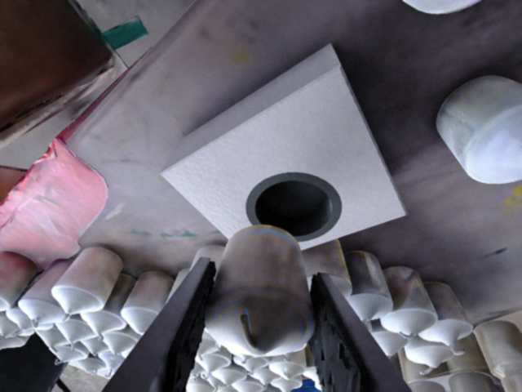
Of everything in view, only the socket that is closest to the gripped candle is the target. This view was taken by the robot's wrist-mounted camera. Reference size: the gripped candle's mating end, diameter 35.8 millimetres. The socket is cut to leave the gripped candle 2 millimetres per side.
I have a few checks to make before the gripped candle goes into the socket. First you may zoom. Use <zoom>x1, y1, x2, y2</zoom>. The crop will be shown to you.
<zoom>80, 82, 390, 392</zoom>
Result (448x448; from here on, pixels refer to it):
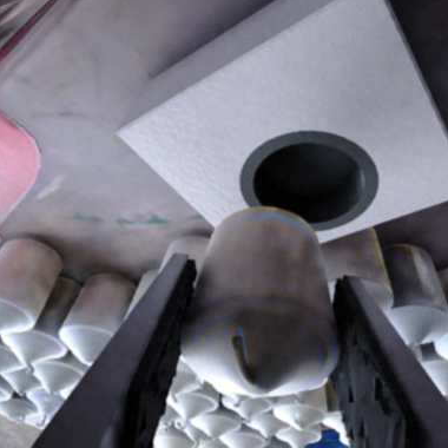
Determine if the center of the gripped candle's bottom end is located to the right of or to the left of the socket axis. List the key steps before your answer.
Leading end at (264, 245), socket at (307, 186)
Gap along the axis ≈ 26.6 mm
Pushed straight in, it lands at (269, 187)
Its miss has a component of 37.9 px left
Scale that way ≈ 2.75 px/mm
Offset = 37.9 / 2.75 = 13.8 mm
Final answer: left
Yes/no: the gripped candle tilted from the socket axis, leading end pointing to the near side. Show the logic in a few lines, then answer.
If it were straight, the gripped candle would be seen about 52° from end-on
It's seen about 43° from end-on
Its rear end leans 52 - 43 = 9° to the near side, so its leading end points to the far side
Final answer: no
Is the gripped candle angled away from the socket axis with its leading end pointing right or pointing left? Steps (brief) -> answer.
Leading end at (264, 245)
30 mm back along its center line: (260, 328)
If it were straight, that would be at (256, 338)
The difference has a component of 3.4 px right
At about 3.9 px/mm, that's 3.4 / 3.9 = 0.9 mm
Its rear end leans asin(0.9 / 30) = 2° that way, so its leading end points left
Final answer: left
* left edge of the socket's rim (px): (253, 184)
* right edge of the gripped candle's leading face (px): (317, 247)
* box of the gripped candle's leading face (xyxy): [213, 203, 317, 282]
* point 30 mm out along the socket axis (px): (309, 254)
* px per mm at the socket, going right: 2.8
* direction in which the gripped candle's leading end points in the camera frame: [0.05, -0.53, 0.85]
